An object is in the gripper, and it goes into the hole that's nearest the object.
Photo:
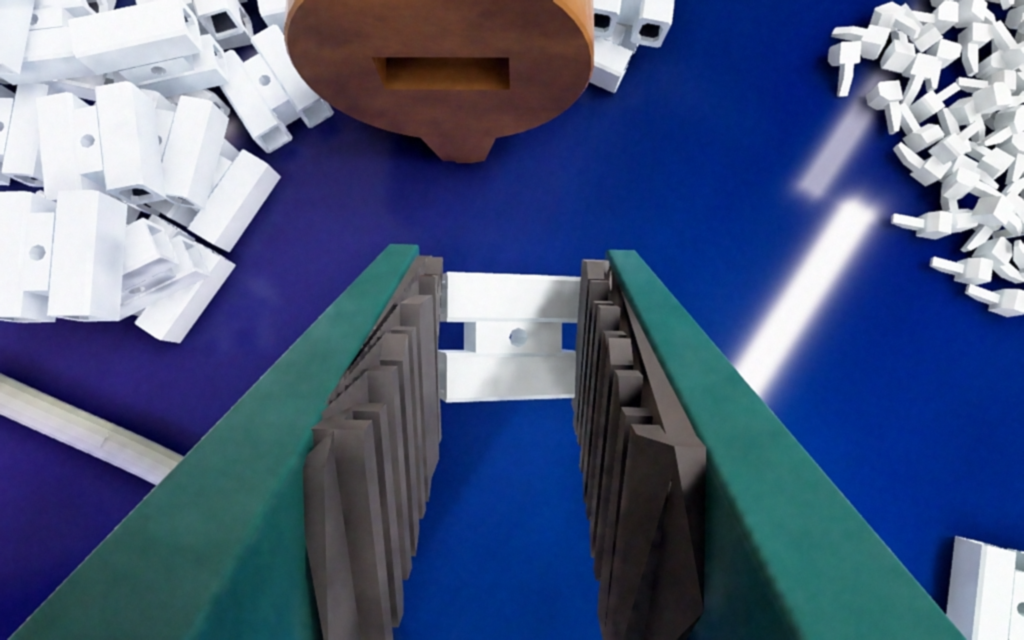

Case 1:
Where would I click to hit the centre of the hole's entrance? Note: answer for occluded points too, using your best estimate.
[444, 74]
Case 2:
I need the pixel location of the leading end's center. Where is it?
[510, 276]
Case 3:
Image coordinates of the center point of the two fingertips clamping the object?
[509, 330]
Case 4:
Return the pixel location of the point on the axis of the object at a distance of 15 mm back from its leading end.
[509, 380]
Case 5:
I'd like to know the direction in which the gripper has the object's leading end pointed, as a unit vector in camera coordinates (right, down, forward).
[0.01, -1.00, 0.00]
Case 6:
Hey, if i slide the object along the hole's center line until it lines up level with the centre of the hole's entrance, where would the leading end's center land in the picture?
[511, 54]
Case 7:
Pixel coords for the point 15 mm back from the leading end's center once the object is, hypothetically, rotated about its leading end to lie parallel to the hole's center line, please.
[510, 380]
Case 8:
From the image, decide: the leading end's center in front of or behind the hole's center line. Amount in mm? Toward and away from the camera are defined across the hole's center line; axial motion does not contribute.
in front, 6.1 mm
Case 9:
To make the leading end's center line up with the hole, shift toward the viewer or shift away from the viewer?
away
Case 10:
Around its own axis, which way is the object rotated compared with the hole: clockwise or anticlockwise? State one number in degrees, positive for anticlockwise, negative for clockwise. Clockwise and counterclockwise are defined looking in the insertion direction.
-18
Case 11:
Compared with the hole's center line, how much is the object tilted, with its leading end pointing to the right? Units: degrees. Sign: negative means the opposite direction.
0
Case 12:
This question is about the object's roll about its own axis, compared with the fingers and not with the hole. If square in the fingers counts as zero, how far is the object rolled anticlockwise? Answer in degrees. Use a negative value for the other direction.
-18
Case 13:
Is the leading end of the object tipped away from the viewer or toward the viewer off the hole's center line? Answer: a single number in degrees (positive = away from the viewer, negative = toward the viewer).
-8
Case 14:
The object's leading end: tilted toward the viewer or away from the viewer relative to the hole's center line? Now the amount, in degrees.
toward, 8°
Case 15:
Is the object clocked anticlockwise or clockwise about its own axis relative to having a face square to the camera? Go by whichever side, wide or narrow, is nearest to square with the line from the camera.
clockwise
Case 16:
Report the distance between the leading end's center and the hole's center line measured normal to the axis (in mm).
12.3 mm
